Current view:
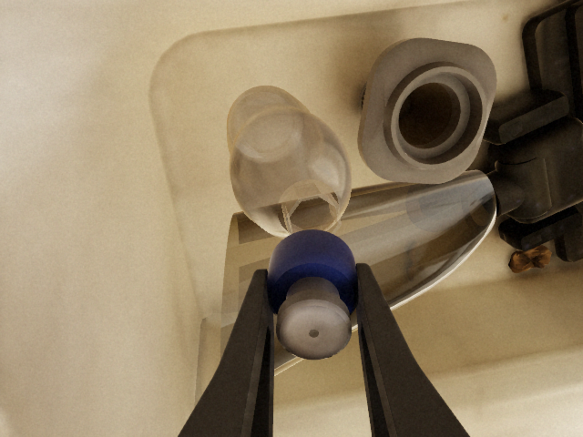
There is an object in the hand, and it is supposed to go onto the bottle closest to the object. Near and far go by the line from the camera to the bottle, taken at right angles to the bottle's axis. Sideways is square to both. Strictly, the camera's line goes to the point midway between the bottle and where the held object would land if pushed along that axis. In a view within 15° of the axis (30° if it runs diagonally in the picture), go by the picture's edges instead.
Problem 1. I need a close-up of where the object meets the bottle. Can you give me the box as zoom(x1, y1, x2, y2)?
zoom(190, 130, 430, 370)
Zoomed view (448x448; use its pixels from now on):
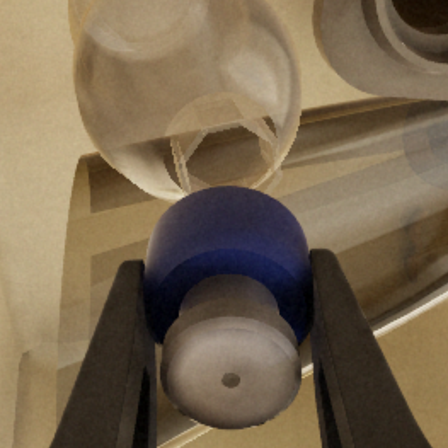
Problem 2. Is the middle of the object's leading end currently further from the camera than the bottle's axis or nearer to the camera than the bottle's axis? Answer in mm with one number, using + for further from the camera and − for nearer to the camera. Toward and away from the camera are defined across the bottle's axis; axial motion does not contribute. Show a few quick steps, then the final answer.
Leading end at (227,258), bottle at (231,169)
Gap along the axis ≈ 26.1 mm
Pushed straight on, it lands at (201,190)
Its miss has a component of 7.0 px further from the camera
Scale that way ≈ 4.6 px/mm
Offset = 7.0 / 4.6 = 1.5 mm
Answer: 1.5
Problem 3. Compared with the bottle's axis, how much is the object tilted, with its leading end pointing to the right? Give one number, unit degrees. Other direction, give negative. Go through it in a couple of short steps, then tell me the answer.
Leading end at (227,258)
30 mm back along its center line: (230,380)
If it were straight, that would be at (273,375)
The difference has a component of 40.7 px to the left
At about 7.79 px/mm, that's 40.7 / 7.79 = 5.2 mm
Its rear end leans asin(5.2 / 30) = 10° that way, so its leading end points to the right
Answer: 10
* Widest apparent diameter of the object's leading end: 161 px
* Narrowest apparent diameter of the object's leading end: 138 px
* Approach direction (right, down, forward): [-0.15, -0.39, 0.91]
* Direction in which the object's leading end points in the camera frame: [0.03, -0.41, 0.91]
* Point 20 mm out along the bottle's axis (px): (255,216)
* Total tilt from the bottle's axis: 10°
